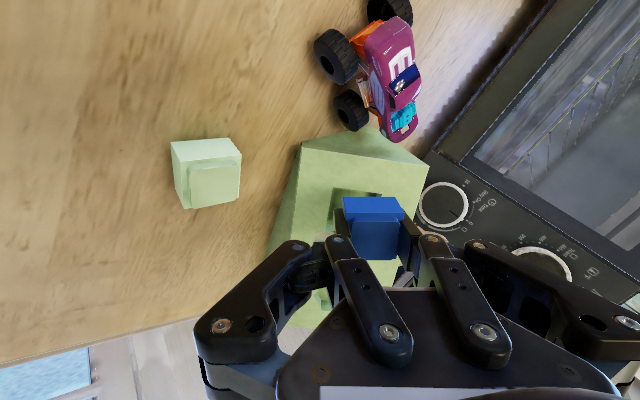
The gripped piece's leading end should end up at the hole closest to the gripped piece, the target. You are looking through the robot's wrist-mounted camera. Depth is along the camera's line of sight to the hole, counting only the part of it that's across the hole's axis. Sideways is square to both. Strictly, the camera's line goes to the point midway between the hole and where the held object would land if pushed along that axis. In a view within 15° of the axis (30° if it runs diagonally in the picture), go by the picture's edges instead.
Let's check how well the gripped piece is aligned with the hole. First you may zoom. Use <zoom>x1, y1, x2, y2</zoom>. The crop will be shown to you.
<zoom>300, 150, 450, 300</zoom>
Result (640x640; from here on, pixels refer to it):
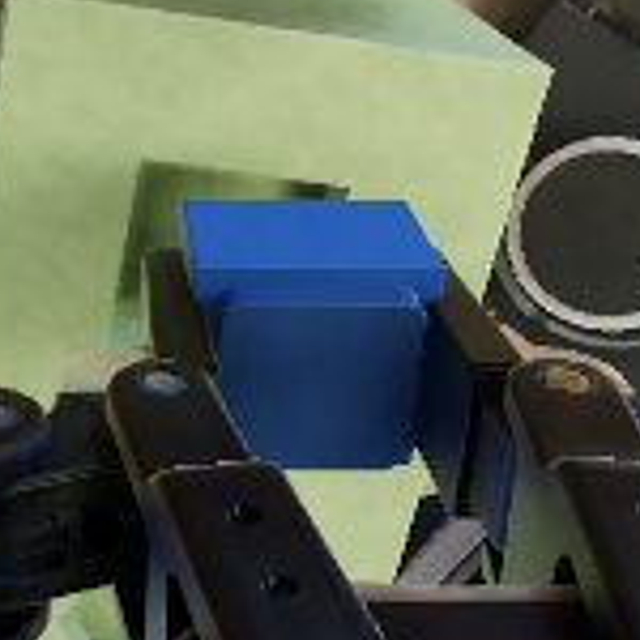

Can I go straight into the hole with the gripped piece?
Not yet. Swing the gripped piece's back end 5° toward the viewer, pivoting on its leading end. Twist it 8° clockwise, as seen from its back end. Move the gripped piece 8 mm to the left and 5 mm away from the viewer. Then guide it straight in.

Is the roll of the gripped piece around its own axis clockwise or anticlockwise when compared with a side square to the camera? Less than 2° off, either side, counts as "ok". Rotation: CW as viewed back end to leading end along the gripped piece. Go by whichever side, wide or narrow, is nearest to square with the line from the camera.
clockwise
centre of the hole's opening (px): (224, 269)
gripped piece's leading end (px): (284, 296)
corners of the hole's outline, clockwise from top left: (140, 158), (350, 187), (303, 372), (106, 347)
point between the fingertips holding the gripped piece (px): (285, 309)
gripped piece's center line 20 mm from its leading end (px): (310, 374)
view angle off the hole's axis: 26°
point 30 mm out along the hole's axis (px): (250, 355)
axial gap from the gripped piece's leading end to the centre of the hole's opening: 26 mm
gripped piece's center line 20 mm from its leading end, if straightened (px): (311, 363)
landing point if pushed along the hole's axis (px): (258, 229)
